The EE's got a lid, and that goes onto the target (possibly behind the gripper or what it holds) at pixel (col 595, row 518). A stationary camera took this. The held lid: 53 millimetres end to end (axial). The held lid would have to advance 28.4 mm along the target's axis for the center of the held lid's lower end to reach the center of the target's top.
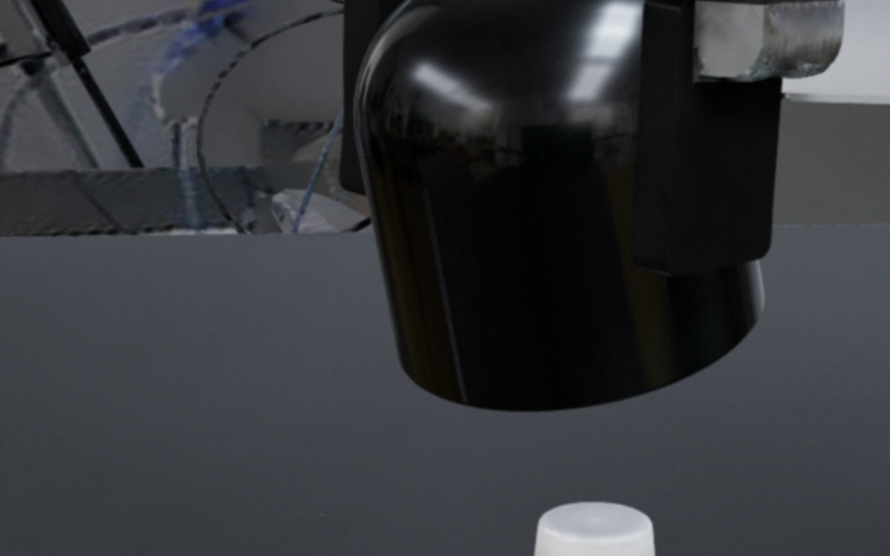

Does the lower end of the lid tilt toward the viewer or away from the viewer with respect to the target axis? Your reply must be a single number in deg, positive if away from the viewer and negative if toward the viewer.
11.4

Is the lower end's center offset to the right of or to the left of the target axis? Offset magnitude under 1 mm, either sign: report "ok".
left

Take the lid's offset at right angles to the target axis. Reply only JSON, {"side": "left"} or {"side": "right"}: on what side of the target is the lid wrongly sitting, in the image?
{"side": "left"}

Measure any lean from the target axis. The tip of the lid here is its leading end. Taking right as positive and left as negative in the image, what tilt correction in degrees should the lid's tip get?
-9.9°

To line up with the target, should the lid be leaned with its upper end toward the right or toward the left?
Its upper end should be leaned toward the right.

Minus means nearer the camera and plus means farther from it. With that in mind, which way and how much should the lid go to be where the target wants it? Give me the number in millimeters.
-3 mm

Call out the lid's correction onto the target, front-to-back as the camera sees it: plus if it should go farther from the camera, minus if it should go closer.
-3 mm

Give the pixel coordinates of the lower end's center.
[579, 321]

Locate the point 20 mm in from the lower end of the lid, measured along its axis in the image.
[557, 194]

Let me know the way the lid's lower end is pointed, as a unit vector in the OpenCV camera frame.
[0.17, 0.88, 0.44]

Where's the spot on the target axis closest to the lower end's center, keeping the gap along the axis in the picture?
[599, 327]

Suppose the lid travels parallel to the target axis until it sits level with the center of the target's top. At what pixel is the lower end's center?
[576, 510]
